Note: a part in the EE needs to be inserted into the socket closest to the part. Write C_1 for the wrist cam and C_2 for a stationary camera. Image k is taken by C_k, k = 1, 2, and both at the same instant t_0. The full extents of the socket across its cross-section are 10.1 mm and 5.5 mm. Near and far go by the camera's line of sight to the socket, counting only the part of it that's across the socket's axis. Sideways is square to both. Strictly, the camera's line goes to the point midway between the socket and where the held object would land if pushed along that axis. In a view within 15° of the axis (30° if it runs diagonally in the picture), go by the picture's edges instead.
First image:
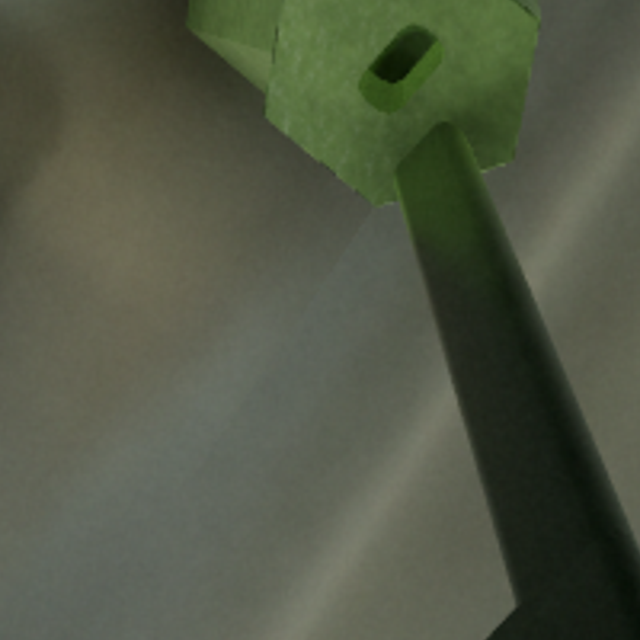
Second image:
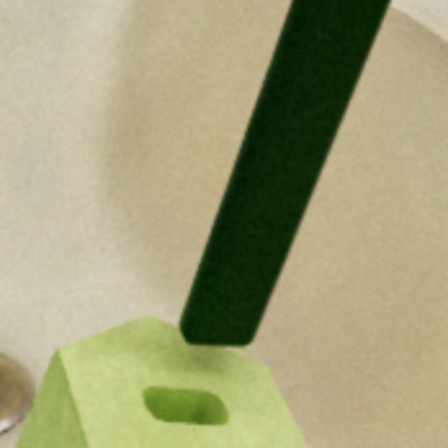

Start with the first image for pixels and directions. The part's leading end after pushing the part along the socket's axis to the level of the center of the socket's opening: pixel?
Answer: [429, 149]

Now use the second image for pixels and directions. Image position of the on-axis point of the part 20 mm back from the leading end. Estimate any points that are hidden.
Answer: [268, 192]

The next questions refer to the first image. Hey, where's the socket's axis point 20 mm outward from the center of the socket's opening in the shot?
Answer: [397, 113]

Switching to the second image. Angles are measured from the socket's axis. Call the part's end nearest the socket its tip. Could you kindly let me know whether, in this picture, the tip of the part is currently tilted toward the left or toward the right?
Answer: The tip is tilted toward the right.

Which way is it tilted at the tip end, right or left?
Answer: right

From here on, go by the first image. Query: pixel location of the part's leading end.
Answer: [429, 156]

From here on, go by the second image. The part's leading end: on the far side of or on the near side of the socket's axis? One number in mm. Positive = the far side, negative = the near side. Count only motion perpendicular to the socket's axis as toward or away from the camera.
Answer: 9.1

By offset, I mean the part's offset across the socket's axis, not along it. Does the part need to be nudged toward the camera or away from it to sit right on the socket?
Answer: Toward it

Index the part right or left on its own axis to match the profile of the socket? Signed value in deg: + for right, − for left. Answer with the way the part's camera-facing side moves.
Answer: 2

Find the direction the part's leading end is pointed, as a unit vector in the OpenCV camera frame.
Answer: [-0.20, 0.79, 0.58]

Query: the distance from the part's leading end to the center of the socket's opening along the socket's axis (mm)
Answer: 3.2

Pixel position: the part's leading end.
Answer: [213, 339]

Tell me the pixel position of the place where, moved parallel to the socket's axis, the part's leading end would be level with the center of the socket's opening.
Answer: [202, 360]

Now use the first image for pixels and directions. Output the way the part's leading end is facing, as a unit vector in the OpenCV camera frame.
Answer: [-0.16, -0.30, 0.94]

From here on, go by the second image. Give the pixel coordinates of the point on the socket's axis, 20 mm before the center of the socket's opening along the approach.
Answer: [258, 266]

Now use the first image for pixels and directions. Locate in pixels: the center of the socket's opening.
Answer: [401, 69]

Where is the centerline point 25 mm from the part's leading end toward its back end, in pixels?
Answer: [449, 214]

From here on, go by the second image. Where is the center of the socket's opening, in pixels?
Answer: [185, 405]
